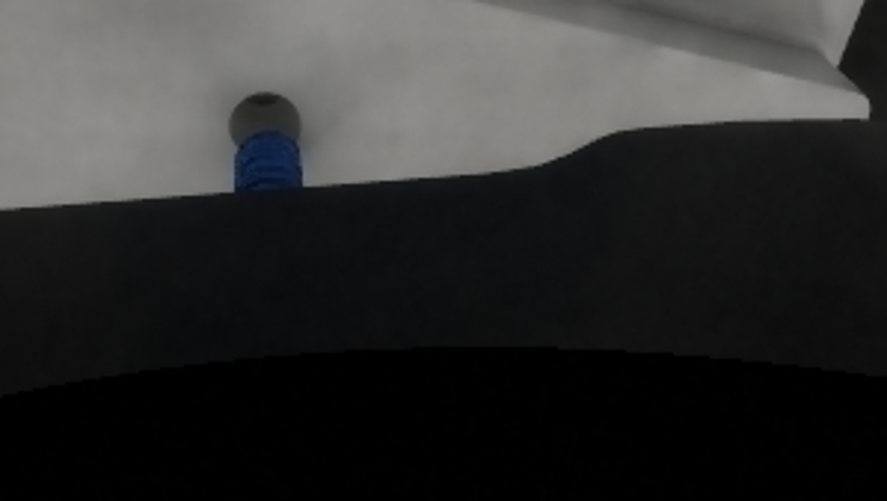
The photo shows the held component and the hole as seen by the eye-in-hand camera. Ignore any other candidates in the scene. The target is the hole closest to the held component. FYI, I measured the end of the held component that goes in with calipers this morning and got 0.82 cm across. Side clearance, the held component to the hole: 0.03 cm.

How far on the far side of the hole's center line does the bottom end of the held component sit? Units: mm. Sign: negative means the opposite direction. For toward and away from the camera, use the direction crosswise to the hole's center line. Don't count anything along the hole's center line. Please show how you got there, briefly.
Leading end at (267, 157), hole at (265, 126)
Gap along the axis ≈ 3.1 mm
Pushed straight in, it lands at (267, 145)
Its miss has a component of 18.8 px away from the camera
Scale that way ≈ 7.18 px/mm
Offset = 18.8 / 7.18 = 2.6 mm
So: 2.6
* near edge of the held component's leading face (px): (266, 127)
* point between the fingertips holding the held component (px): (256, 235)
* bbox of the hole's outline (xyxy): [230, 93, 300, 158]
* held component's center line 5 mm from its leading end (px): (268, 180)
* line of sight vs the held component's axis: 31 degrees
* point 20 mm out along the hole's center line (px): (269, 216)
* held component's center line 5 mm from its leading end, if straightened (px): (268, 179)
